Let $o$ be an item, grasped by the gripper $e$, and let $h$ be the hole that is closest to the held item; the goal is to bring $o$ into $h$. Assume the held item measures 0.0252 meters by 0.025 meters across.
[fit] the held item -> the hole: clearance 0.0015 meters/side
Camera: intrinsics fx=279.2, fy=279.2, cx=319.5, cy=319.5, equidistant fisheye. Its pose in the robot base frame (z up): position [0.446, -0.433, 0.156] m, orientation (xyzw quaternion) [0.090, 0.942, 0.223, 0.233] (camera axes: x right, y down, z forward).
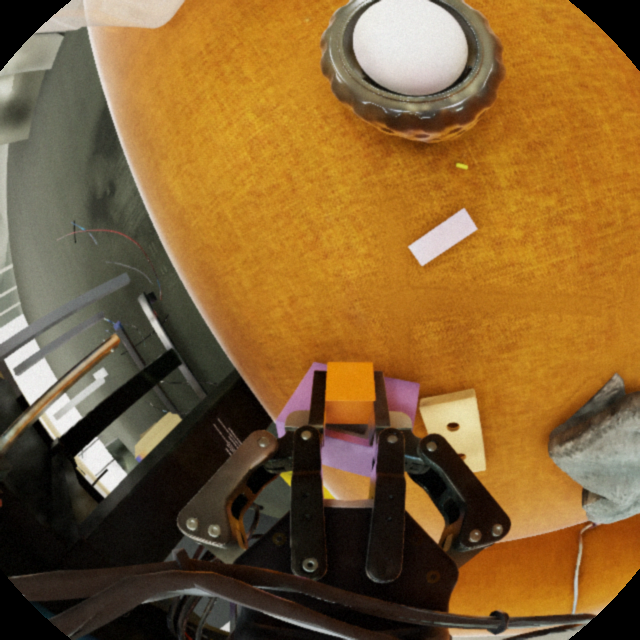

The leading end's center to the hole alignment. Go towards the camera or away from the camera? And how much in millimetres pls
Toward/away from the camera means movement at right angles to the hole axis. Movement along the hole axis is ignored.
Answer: 0 mm
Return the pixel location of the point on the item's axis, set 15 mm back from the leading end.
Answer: (349, 391)
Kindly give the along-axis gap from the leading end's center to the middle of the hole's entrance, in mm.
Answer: 5
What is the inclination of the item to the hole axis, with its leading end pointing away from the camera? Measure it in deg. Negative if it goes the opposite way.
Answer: 12
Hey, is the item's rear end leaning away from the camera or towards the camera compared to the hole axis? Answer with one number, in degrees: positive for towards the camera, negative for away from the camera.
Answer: 12
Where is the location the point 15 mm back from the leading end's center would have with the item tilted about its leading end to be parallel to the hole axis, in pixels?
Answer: (349, 387)
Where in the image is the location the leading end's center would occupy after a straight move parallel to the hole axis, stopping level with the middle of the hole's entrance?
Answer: (348, 411)
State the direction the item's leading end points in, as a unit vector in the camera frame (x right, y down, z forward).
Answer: [0.04, 0.75, 0.66]
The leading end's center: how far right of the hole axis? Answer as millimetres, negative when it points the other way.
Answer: 0
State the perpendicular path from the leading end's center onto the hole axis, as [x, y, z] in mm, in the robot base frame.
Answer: [0.0, 0.0, 0.4]
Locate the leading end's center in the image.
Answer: (348, 405)
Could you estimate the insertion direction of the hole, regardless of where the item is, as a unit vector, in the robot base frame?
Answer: [0.28, 0.96, 0.00]
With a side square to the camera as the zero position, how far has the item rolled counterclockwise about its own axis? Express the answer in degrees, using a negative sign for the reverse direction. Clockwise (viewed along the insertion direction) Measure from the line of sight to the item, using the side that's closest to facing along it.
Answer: 4
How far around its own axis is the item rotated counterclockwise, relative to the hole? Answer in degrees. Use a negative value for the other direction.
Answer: 17
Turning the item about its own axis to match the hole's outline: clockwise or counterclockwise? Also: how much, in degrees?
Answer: 17° clockwise
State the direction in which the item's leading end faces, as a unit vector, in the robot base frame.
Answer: [0.33, 0.92, -0.19]
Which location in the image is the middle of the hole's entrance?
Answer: (347, 411)
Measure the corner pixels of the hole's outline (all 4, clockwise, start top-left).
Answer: (333, 391), (375, 401), (364, 435), (317, 422)
